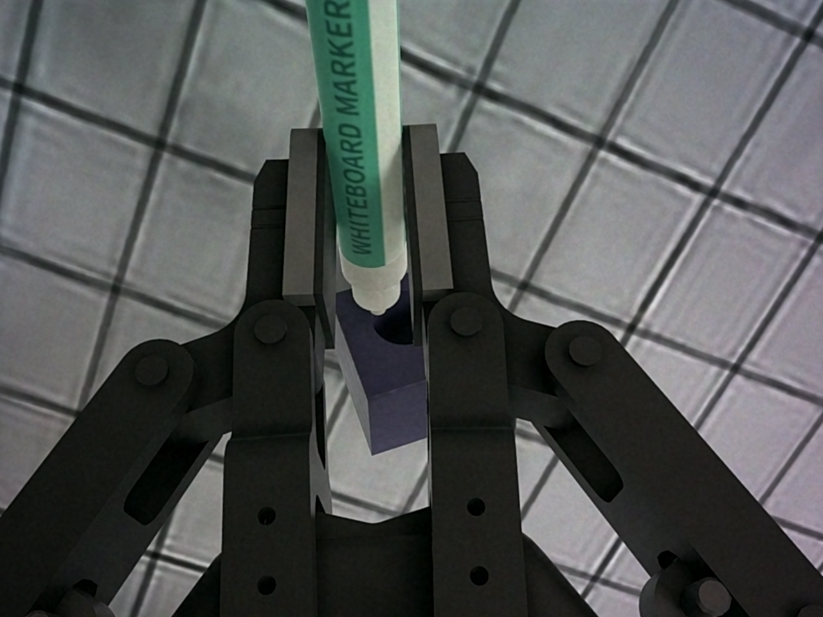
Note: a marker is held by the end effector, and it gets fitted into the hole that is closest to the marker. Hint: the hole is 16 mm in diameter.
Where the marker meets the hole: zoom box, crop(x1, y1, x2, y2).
crop(300, 210, 510, 420)
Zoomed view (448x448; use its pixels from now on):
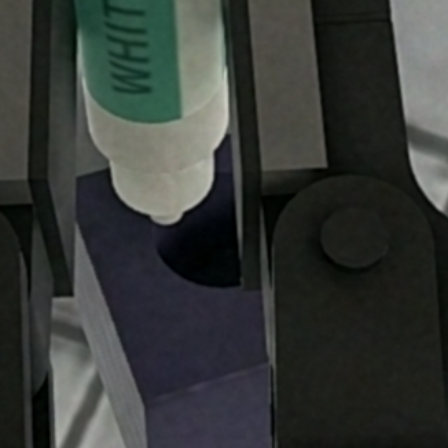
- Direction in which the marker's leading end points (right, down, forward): [0.01, 0.57, 0.82]
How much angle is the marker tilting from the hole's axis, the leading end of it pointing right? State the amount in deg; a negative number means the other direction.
1.3
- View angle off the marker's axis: 34.4 degrees
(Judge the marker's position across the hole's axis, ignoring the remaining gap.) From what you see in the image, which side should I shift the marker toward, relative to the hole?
The right
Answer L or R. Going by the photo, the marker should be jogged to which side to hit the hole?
R
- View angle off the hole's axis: 33.3 degrees
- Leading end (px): (166, 219)
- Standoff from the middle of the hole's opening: 2 mm
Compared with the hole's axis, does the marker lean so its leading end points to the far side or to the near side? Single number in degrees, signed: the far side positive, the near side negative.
-0.7
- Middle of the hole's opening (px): (221, 228)
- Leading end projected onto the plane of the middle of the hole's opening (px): (167, 229)
